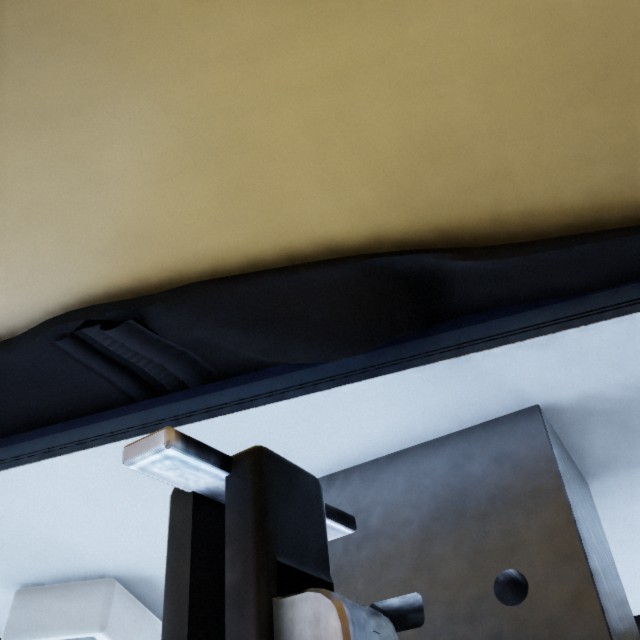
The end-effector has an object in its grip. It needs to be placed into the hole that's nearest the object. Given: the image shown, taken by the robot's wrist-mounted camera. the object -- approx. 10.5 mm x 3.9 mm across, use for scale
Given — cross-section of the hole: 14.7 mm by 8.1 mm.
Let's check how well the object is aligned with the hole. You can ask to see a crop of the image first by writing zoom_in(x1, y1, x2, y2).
zoom_in(280, 450, 470, 640)
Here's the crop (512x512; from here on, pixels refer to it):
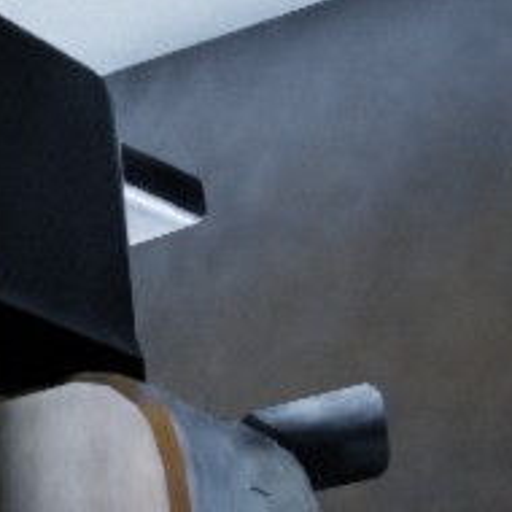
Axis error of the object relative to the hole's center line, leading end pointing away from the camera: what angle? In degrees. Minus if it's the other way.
+4
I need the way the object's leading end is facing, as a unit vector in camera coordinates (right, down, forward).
[0.54, 0.46, 0.70]
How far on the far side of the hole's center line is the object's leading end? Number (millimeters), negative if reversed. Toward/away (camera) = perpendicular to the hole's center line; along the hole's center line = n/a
+5
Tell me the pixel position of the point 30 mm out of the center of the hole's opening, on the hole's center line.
(141, 334)
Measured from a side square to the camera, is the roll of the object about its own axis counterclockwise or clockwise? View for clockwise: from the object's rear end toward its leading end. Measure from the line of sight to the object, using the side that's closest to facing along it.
Counterclockwise
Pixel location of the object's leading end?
(154, 217)
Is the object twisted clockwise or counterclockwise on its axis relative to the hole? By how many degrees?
1° counterclockwise
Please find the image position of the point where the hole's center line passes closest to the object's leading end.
(142, 334)
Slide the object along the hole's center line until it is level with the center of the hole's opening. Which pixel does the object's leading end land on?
(317, 336)
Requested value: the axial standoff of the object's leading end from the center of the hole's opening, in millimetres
30
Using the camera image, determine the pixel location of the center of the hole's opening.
(312, 444)
